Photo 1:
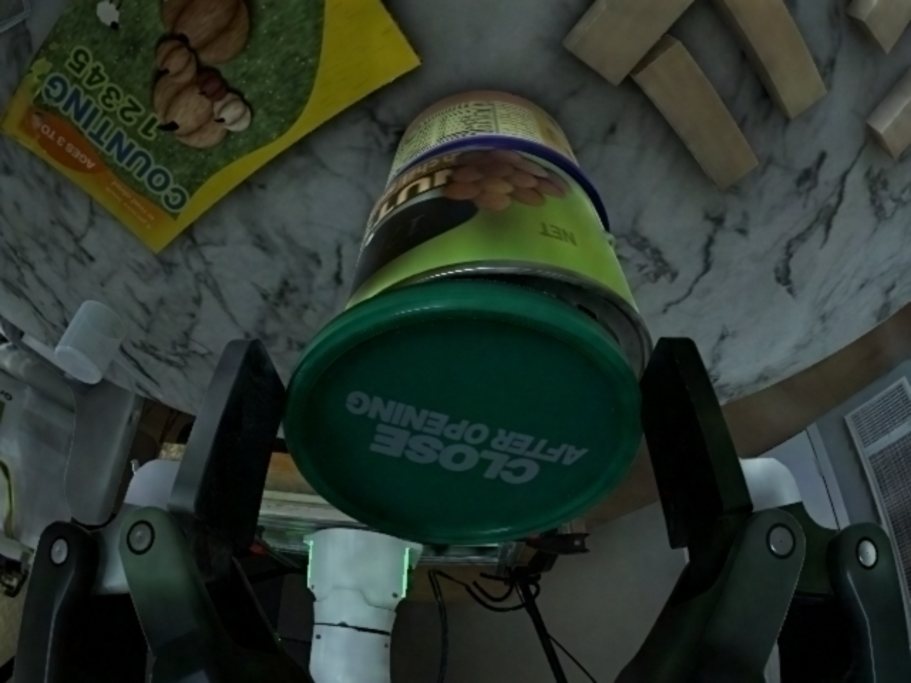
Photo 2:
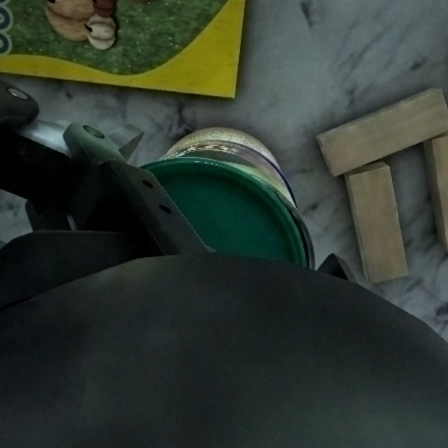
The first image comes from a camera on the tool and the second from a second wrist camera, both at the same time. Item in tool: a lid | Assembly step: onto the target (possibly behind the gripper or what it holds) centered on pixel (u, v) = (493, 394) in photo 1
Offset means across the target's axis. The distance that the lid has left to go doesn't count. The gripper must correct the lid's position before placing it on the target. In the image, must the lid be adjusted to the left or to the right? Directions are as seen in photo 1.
To the right
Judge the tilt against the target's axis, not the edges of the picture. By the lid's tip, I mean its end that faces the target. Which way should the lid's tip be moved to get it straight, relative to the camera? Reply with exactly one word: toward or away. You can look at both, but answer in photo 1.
toward
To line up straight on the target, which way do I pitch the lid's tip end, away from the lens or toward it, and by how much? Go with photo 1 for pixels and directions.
Toward the lens, 13°
